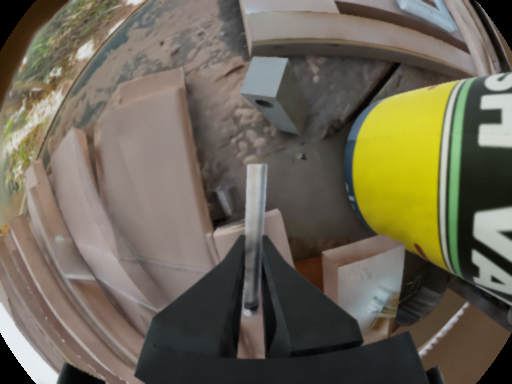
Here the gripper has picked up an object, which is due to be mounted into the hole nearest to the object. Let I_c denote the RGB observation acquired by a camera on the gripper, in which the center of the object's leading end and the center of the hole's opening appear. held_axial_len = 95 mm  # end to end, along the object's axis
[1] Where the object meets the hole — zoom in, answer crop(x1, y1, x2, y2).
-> crop(200, 40, 410, 250)
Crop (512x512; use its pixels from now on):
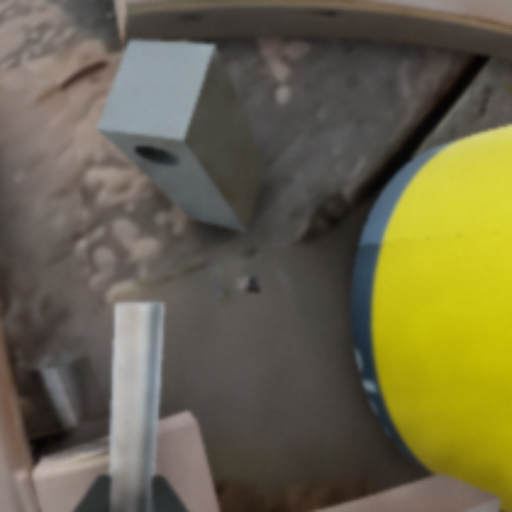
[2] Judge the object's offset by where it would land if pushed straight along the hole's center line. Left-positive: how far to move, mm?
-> 6.2 mm
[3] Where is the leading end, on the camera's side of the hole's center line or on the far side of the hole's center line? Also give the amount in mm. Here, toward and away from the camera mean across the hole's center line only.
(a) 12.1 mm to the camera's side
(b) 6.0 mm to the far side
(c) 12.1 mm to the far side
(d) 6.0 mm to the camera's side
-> a
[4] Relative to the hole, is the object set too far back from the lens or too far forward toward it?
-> Too far forward toward the lens, 12.1 mm.
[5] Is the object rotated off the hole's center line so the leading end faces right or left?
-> left
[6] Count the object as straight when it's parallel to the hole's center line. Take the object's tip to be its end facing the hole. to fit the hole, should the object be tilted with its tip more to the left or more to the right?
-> right
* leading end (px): [140, 300]
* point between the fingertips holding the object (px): [130, 494]
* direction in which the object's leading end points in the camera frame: [0.04, -0.99, -0.11]
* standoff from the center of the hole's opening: 36.3 mm
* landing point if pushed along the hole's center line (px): [187, 148]
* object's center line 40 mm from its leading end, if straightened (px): [88, 469]
